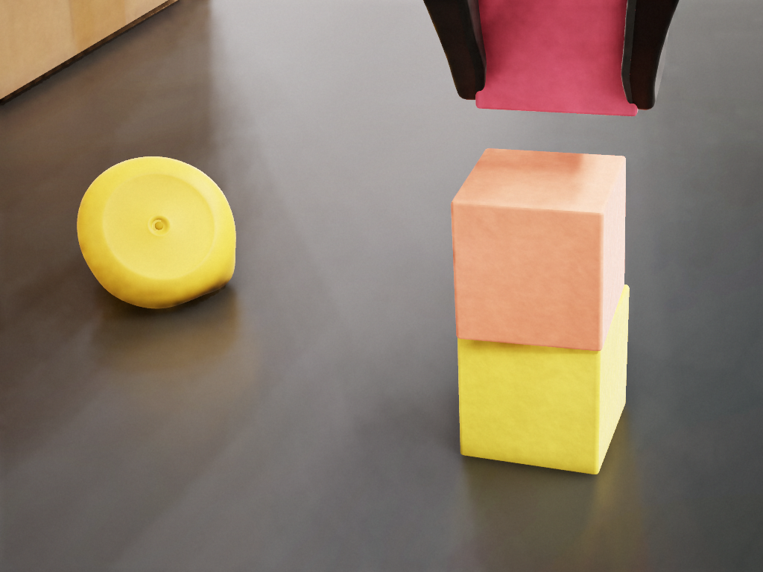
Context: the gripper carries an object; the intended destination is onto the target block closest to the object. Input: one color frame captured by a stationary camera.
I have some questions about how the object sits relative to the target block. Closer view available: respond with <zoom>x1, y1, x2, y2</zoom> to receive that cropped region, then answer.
<zoom>340, 0, 710, 370</zoom>
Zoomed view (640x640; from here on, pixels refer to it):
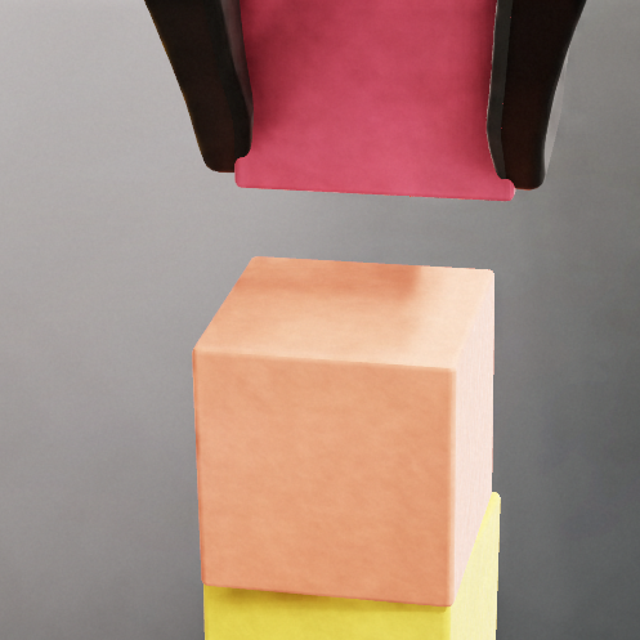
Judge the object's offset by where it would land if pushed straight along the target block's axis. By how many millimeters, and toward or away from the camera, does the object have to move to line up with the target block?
11 mm toward the camera.
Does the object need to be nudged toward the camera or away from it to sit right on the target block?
Toward it
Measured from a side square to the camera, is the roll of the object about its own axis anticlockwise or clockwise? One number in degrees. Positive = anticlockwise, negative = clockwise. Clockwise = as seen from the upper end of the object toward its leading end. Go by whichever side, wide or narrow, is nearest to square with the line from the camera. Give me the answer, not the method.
-6.7
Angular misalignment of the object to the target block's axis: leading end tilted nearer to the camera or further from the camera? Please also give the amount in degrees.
1.4 degrees further
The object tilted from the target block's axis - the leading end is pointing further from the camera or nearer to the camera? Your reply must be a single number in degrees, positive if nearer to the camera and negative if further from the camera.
-1.4
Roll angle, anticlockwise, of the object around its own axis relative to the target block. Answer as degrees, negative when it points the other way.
3.2
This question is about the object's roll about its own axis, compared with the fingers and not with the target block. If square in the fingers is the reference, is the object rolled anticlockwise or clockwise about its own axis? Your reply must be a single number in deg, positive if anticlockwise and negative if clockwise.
2.1
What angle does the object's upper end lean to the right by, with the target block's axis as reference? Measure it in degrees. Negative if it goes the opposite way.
1.0
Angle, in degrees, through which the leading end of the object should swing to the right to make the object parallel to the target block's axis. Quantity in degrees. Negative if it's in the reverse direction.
1.0
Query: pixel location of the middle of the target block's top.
(347, 307)
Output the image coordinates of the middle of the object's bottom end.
(387, 150)
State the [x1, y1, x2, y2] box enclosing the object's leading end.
[231, 103, 534, 204]
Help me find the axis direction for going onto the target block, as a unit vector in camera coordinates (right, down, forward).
[0.05, 0.90, 0.44]
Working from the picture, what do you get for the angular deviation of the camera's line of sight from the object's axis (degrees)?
70.0
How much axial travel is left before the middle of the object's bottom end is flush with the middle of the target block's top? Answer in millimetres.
18 mm
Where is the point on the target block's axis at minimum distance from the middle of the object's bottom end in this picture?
(347, 178)
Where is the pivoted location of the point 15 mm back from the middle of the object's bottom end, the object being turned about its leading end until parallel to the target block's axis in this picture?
(388, 42)
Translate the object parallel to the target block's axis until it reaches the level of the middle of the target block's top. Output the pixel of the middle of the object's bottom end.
(387, 276)
